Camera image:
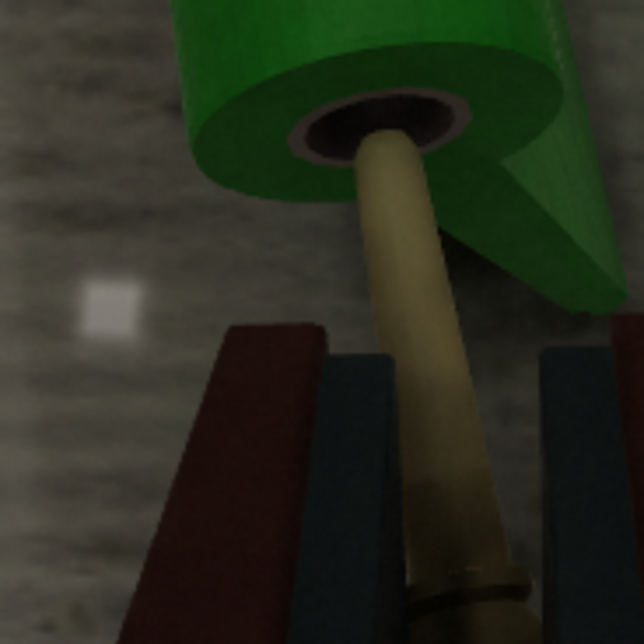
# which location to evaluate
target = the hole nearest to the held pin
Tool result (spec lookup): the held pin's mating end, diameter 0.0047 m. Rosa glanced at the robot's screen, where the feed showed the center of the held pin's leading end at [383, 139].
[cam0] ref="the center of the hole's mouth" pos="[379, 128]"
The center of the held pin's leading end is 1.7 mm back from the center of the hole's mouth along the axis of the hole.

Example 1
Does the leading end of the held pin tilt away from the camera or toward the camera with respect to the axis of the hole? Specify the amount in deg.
0°

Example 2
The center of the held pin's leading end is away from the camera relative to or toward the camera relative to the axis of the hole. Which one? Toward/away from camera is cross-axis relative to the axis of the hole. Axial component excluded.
Toward
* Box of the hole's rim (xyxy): [304, 95, 453, 160]
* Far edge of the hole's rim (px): [385, 157]
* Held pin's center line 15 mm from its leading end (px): [433, 419]
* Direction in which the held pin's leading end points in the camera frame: [-0.17, -0.90, 0.40]
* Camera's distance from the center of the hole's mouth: 10.0 cm
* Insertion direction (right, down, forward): [-0.17, -0.90, 0.40]
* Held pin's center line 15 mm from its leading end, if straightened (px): [433, 419]
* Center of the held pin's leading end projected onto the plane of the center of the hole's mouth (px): [378, 109]
